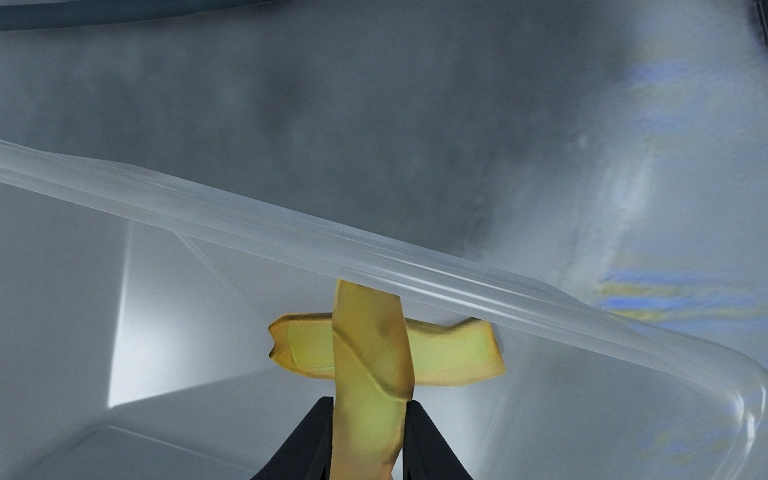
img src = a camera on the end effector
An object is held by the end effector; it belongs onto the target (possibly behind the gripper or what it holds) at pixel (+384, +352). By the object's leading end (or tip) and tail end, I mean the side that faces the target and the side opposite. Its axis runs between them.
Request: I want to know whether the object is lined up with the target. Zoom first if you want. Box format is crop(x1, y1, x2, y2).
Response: crop(100, 10, 570, 480)
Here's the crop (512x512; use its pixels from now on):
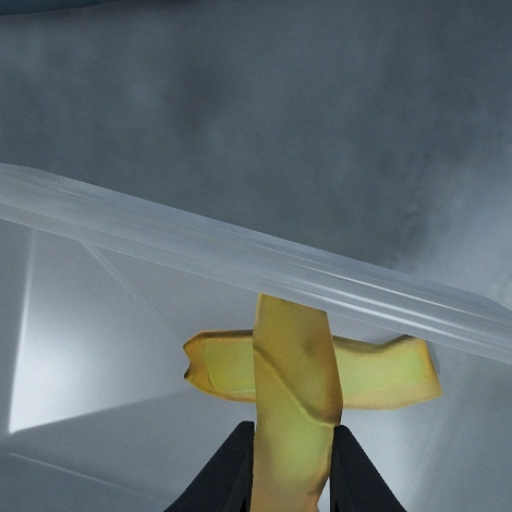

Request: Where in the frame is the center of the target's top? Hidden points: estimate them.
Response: (309,373)

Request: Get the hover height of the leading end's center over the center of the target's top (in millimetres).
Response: 30 mm

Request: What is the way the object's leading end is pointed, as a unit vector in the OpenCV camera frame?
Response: [-0.01, -0.35, 0.94]

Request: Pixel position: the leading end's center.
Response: (293,432)

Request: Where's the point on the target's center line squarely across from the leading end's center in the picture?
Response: (296,439)

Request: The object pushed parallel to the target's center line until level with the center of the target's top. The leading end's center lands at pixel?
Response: (307,367)

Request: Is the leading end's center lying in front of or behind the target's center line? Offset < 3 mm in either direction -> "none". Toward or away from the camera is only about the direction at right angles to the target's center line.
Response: none

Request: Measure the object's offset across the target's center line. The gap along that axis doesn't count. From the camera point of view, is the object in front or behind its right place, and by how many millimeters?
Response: In front, 2 mm

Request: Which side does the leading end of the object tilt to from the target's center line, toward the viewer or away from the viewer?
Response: Toward

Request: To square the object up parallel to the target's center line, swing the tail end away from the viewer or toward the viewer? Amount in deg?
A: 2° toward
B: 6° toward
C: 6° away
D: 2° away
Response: B

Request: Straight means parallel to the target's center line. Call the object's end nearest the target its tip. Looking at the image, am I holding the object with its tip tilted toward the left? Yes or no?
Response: Yes

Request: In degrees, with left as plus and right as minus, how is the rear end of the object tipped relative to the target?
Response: -7°
